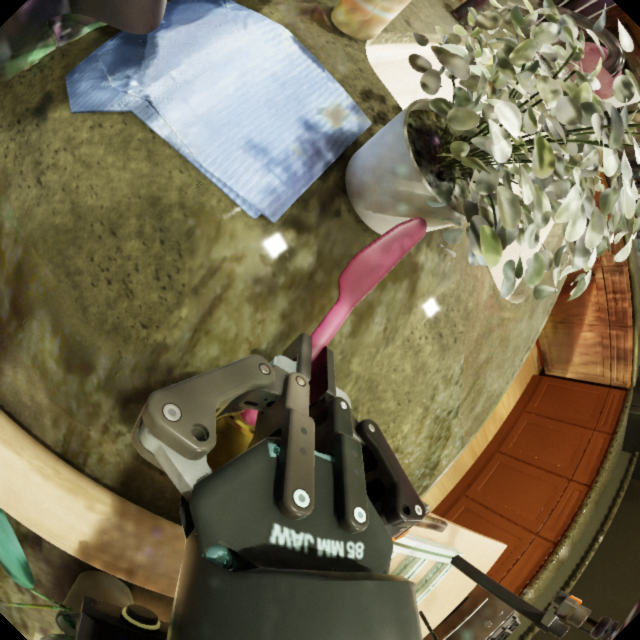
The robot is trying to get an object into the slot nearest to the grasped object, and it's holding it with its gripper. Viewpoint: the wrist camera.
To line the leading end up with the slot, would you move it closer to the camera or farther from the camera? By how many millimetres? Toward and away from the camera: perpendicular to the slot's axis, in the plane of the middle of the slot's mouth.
Unclear from this view: probably between 9.0 mm closer and 5.0 mm farther. I'd look again from closer, or from another side.
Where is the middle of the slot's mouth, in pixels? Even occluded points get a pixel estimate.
(244, 425)
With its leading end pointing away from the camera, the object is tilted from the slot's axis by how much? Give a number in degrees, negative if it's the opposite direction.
+12
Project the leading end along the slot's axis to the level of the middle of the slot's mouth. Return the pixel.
(244, 426)
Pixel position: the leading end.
(246, 423)
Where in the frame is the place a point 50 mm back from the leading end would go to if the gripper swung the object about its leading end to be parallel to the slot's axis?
(296, 361)
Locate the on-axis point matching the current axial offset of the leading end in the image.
(246, 423)
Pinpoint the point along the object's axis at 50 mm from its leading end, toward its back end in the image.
(296, 362)
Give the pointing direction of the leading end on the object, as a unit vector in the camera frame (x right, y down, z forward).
[-0.63, 0.77, -0.02]
